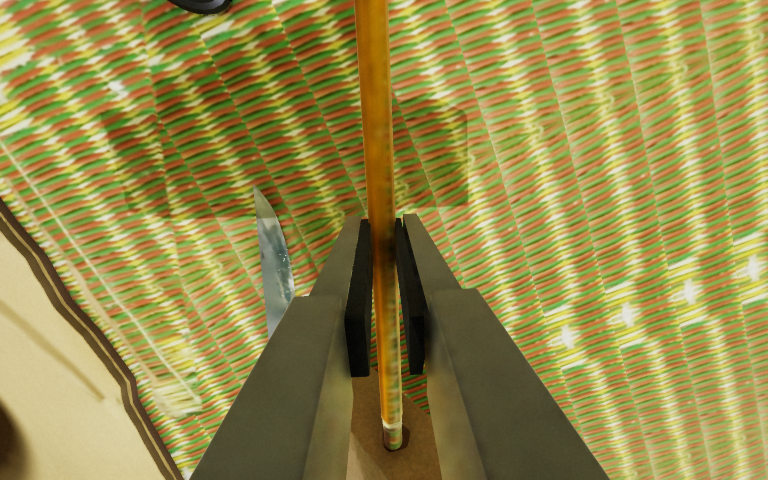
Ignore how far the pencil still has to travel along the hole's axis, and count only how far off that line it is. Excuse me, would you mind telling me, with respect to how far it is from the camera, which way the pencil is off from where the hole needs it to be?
Too near the camera
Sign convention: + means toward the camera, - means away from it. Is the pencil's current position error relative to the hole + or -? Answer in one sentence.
The error is +.
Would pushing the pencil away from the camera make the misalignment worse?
No
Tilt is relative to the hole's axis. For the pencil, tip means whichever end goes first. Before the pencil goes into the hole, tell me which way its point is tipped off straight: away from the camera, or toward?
Away
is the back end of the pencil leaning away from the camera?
no
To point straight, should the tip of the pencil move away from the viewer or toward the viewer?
toward
